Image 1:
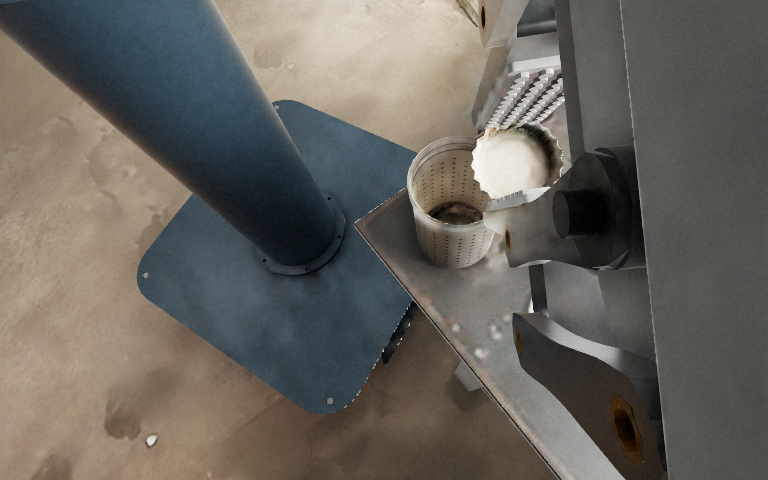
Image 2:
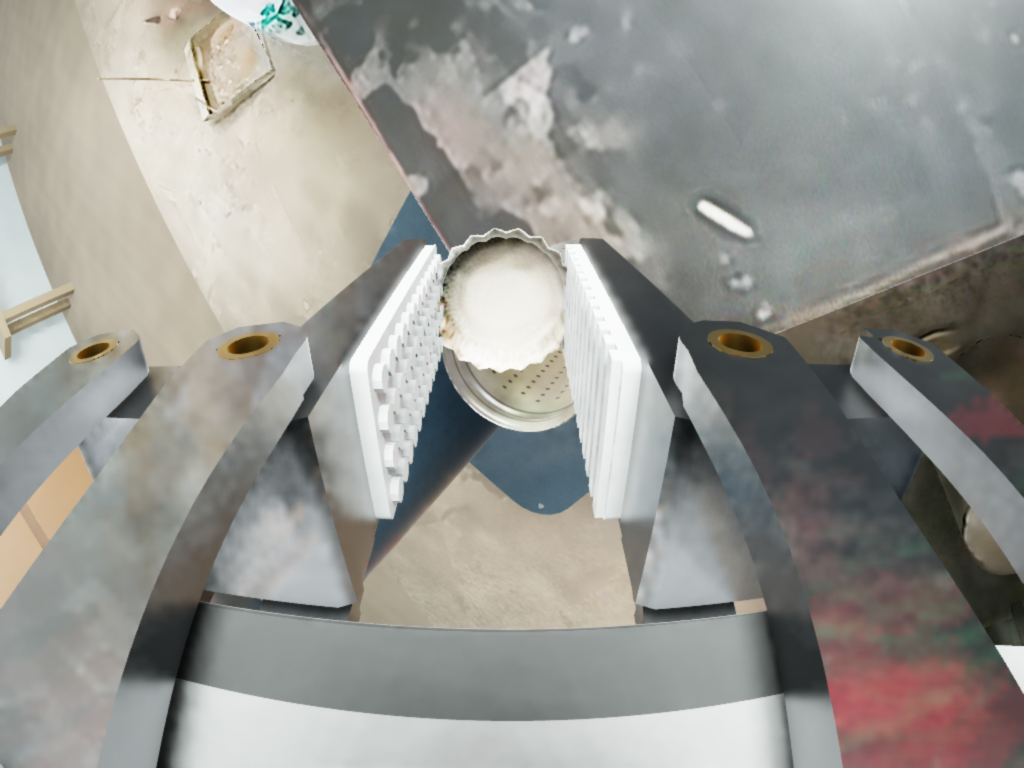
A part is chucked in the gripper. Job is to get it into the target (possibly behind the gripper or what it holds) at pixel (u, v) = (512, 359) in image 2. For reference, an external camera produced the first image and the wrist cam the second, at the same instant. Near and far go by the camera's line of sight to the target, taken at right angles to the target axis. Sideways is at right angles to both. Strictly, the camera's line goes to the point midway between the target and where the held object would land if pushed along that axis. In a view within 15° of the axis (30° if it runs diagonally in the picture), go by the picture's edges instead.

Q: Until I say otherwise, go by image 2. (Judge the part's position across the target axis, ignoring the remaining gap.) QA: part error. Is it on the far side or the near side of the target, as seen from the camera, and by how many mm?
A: Near side, 13.3 mm

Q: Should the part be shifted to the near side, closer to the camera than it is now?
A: No

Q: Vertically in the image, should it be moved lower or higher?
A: Lower

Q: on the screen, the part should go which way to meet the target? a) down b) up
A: a

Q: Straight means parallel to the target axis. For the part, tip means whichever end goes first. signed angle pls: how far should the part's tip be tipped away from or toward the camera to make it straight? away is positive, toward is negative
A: -16.7°

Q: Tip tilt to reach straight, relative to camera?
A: 16.7° toward the camera.

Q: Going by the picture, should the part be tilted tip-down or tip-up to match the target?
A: tip-down

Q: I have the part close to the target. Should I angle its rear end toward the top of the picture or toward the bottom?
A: Top
